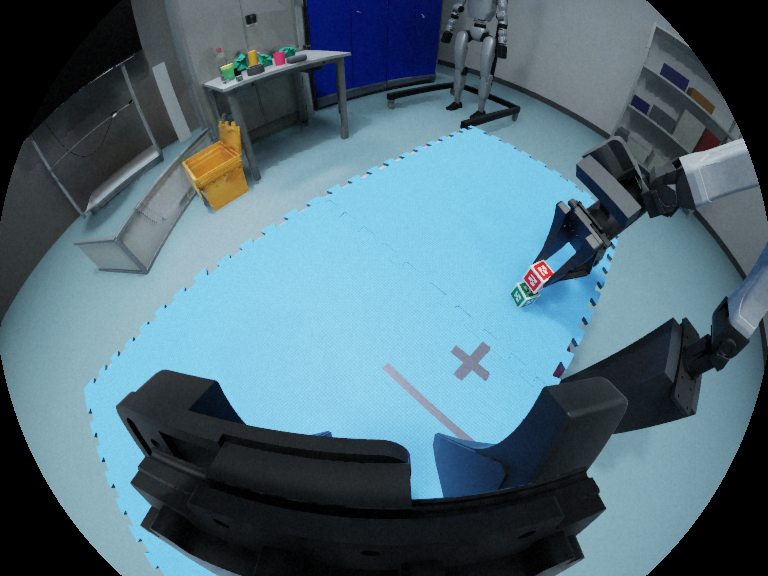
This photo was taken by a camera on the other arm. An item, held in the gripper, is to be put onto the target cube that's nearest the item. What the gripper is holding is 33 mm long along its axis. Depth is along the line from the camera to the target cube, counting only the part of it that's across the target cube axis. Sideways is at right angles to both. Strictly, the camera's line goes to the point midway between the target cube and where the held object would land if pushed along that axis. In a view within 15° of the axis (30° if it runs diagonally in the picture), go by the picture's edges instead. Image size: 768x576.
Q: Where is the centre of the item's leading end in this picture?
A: [534, 282]

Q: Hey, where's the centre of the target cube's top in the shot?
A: [528, 288]

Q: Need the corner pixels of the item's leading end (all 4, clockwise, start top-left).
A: [521, 278], [534, 270], [546, 286], [534, 294]

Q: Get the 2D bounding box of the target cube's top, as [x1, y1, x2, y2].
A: [516, 278, 540, 300]

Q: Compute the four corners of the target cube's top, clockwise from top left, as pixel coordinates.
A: [516, 283], [531, 278], [540, 294], [526, 300]

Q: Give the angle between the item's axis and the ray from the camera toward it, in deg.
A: 45°

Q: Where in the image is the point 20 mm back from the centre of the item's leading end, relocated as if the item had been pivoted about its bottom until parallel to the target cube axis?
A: [539, 275]

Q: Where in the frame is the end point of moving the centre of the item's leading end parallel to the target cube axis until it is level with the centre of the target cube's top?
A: [529, 288]

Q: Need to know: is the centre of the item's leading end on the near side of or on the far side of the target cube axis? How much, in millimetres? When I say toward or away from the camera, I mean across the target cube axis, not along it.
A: Hard to tell from this view: somewhere between 0.0 mm and 10.0 mm to the far side. I'd look again from closer, or from another side.

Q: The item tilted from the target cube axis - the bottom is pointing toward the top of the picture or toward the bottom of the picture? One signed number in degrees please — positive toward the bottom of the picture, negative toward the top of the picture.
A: 1

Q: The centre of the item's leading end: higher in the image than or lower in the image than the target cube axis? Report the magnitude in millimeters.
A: 0.0 mm

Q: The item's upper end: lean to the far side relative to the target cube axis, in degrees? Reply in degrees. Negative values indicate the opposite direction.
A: 0
